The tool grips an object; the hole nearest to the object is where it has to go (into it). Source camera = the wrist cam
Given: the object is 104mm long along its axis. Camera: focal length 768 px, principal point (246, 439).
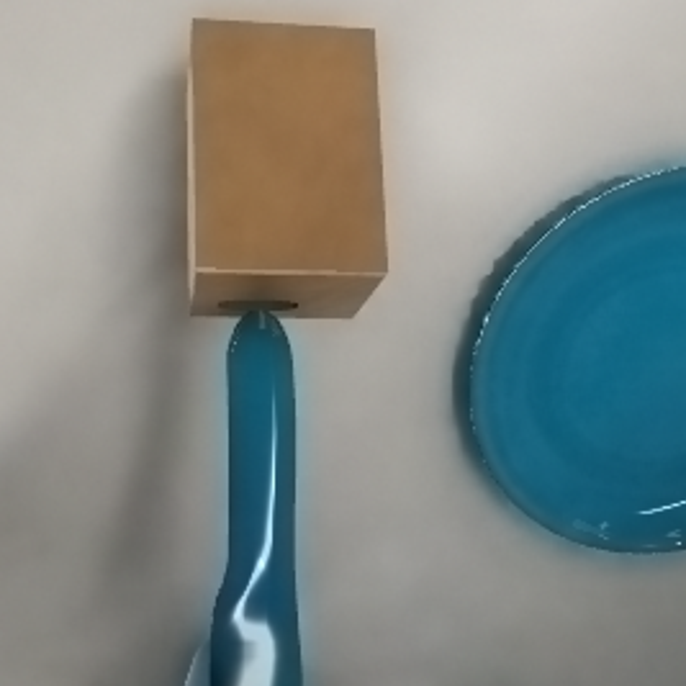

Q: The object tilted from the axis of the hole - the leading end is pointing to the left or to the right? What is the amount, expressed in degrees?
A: 0.8° right
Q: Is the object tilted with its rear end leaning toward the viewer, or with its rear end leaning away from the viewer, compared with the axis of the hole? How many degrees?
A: 11.3° away
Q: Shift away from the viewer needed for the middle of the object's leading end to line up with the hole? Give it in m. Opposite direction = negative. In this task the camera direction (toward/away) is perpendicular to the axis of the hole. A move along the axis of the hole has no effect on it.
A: -0.0007
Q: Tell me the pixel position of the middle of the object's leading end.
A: (258, 310)
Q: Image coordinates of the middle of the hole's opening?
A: (258, 305)
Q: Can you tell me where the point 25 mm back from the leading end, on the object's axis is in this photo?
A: (260, 452)
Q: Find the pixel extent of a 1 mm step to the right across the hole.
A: 5.7
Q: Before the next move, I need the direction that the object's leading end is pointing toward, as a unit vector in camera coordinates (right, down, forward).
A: [-0.01, -1.00, -0.04]
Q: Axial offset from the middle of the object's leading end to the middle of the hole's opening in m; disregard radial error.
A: 0.0008 m
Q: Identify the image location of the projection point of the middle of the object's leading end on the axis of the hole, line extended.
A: (258, 309)
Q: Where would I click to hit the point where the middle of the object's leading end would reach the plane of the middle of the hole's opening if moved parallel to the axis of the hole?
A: (258, 306)
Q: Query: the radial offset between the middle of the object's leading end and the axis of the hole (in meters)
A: 0.0007
